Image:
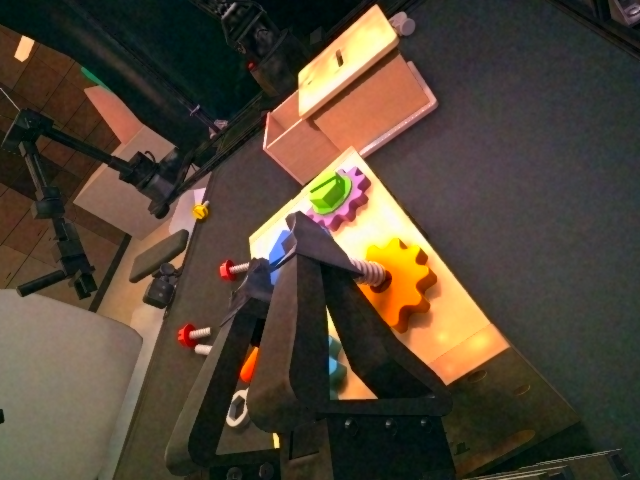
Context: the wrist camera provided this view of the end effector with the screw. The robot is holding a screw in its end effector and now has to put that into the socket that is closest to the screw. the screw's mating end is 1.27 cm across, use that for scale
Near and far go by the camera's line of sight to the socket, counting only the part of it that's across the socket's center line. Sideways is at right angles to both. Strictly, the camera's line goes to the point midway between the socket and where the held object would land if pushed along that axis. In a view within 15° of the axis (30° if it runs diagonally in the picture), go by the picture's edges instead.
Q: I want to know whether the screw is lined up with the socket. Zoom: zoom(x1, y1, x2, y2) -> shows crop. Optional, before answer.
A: zoom(340, 210, 440, 310)
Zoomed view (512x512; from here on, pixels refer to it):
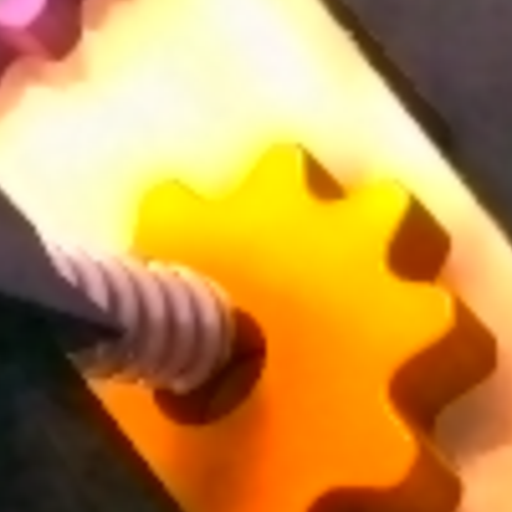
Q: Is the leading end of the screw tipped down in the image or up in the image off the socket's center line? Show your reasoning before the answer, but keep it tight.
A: Leading end at (196, 326)
10 mm back along its center line: (130, 315)
If it were straight, that would be at (141, 279)
The difference has a component of 35.0 px down in the image
At about 10.22 px/mm, that's 35.0 / 10.22 = 3.4 mm
Its back end leans asin(3.4 / 10) = 20° that way, so its leading end points up in the image
Final answer: up
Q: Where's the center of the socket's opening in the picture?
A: (207, 365)
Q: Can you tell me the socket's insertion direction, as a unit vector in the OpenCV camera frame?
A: [0.63, 0.52, 0.58]
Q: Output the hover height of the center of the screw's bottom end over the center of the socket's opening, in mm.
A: 3.9
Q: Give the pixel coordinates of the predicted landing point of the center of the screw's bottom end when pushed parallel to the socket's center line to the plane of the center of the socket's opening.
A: (216, 344)
